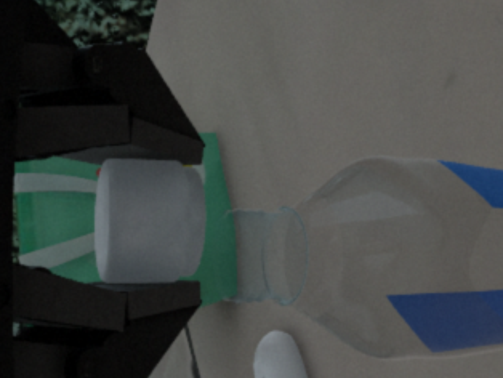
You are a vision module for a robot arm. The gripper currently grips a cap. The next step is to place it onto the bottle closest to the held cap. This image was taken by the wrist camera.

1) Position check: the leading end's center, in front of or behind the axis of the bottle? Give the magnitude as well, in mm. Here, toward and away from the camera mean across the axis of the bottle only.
in front, 1.9 mm
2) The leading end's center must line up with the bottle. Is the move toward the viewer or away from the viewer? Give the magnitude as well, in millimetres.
away, 1.9 mm
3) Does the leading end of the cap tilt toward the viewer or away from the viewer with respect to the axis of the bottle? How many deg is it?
toward, 1°
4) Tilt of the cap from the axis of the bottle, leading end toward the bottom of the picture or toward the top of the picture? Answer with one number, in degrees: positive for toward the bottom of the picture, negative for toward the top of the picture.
0
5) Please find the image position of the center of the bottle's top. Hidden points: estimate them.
(232, 255)
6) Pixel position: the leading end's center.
(190, 221)
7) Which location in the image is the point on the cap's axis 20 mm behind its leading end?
(117, 220)
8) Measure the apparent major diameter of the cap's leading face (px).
109 px
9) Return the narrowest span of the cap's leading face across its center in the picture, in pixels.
29 px
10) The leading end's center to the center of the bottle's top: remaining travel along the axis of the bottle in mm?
13.3 mm
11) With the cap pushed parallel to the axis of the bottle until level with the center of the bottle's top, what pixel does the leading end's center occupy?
(235, 222)
